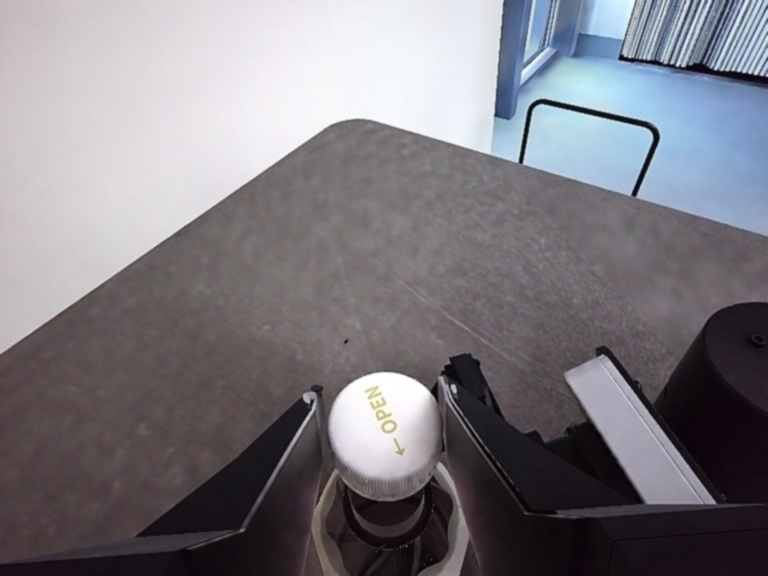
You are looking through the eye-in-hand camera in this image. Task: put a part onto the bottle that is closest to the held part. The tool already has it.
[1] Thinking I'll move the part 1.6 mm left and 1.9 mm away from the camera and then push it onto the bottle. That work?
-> Not yet. That move goes the wrong way. Move the part 1.6 mm left and 1.9 mm towards the camera. Then push it straight on.
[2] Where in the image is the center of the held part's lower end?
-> (386,445)
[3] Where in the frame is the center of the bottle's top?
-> (385,483)
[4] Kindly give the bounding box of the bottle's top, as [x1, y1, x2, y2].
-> [347, 445, 424, 525]
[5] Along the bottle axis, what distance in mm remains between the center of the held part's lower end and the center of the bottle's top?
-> 25.0 mm
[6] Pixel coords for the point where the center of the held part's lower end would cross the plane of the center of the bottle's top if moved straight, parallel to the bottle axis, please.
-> (390,476)
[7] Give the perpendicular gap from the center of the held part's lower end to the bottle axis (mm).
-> 2.5
